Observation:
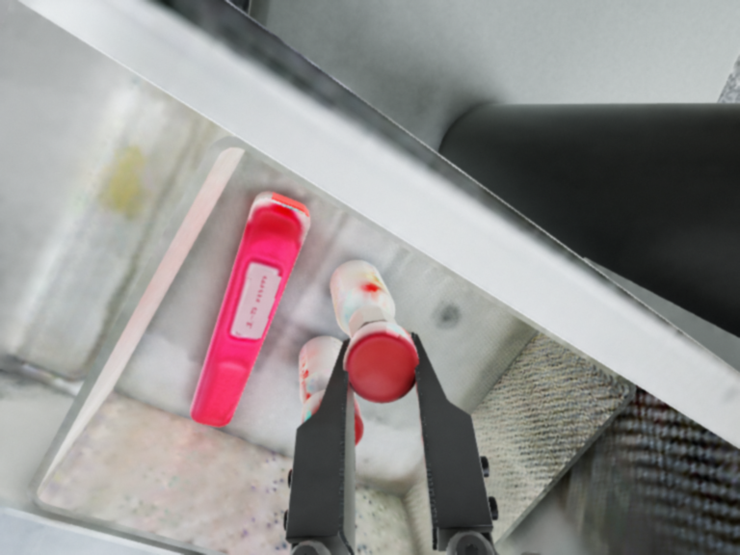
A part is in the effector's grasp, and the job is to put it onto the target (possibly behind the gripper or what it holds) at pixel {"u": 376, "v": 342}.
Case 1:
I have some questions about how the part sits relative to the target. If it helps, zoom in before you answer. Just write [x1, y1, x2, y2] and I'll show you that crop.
[340, 300, 450, 410]
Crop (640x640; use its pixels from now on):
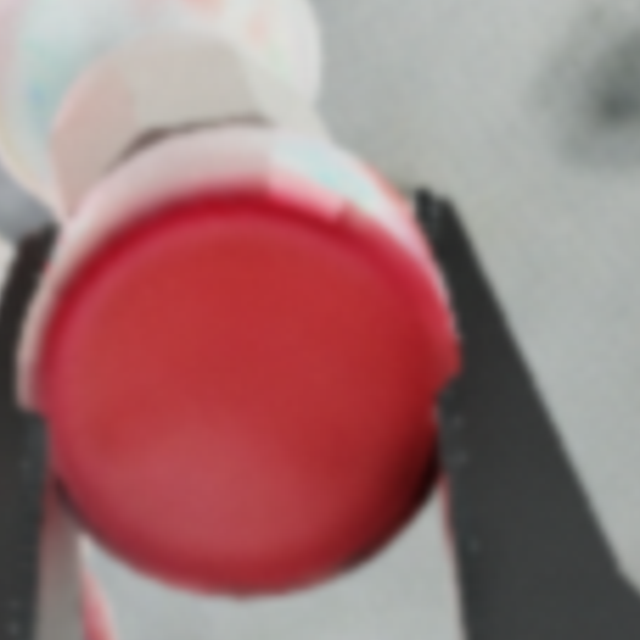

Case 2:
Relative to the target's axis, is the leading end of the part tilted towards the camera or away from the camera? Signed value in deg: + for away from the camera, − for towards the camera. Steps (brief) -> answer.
Leading end at (245, 321)
10 mm back along its center line: (240, 377)
If it were straight, that would be at (281, 421)
The difference has a component of 48.9 px towards the camera
At about 15.9 px/mm, that's 48.9 / 15.9 = 3.1 mm
Its rear end leans asin(3.1 / 10) = 18° that way, so its leading end points away from the camera
Final answer: 18

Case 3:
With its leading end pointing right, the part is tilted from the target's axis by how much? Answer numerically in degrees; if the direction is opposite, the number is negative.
7
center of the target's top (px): (214, 246)
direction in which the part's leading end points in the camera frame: [0.05, -0.12, 0.99]
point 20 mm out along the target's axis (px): (283, 437)
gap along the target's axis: 8.1 mm
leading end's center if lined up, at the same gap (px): (239, 318)
